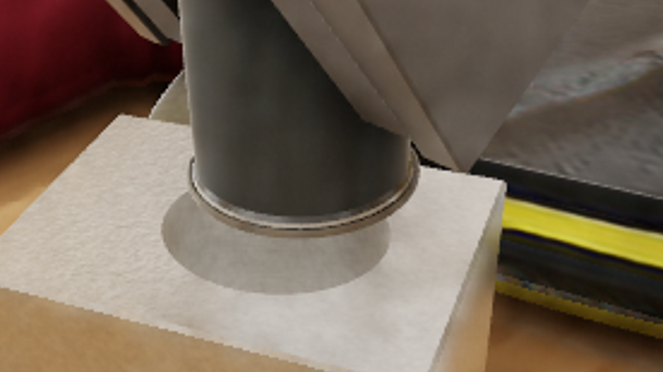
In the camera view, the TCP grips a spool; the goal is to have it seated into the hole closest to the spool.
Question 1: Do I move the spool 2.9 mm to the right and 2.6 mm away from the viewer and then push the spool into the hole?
No. That move goes the wrong way. Tilt the spool's tail end 3° to the right and 3° away from the viewer, pivoting on its bottom. Move the spool 2.9 mm to the left and 2.6 mm away from the viewer. Then slide it straight in.
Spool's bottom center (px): (300, 171)
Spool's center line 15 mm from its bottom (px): (295, 51)
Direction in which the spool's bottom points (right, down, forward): [0.15, 0.86, 0.50]
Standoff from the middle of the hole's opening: 9.2 mm
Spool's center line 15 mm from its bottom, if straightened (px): (303, 48)
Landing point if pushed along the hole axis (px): (299, 241)
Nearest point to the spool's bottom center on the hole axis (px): (274, 159)
